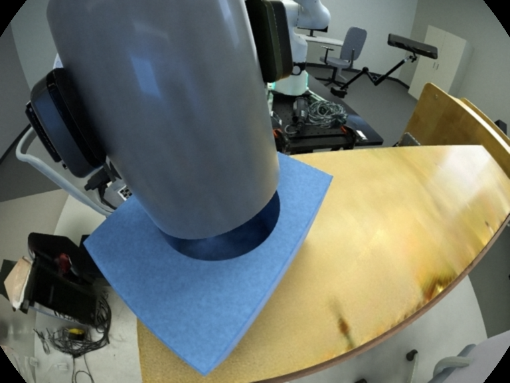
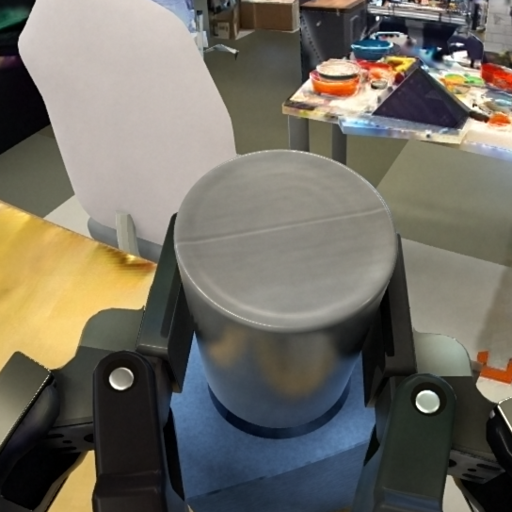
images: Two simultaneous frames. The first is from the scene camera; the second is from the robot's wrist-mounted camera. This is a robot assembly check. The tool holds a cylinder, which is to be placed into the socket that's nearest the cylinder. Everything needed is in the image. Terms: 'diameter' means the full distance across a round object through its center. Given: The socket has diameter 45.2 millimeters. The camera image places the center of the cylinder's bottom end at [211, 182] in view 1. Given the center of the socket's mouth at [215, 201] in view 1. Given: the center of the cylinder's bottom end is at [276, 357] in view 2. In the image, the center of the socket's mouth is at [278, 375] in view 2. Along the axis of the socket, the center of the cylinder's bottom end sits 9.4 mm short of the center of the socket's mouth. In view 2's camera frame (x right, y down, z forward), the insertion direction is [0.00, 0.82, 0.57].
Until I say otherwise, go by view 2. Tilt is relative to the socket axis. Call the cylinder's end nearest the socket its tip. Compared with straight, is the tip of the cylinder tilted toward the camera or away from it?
The tip is tilted 14.3° away from the camera.
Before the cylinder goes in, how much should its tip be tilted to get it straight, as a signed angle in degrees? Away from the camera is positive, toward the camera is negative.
-14.3°
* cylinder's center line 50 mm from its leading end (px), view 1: [147, 22]
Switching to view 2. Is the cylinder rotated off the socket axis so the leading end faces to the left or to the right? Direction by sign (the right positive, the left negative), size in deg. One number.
-5.1
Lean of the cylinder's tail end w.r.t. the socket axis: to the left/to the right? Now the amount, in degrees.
right, 5.1°
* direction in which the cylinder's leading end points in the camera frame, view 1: [0.21, 0.71, 0.67]
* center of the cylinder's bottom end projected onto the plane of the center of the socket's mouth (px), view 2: [279, 375]
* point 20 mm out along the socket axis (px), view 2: [272, 334]
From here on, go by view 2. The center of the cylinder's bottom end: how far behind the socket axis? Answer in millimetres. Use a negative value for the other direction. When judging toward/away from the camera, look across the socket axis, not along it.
0
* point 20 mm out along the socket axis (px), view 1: [207, 157]
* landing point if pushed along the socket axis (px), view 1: [215, 201]
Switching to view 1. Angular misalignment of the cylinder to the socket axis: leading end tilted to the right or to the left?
right
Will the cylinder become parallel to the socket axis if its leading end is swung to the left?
yes
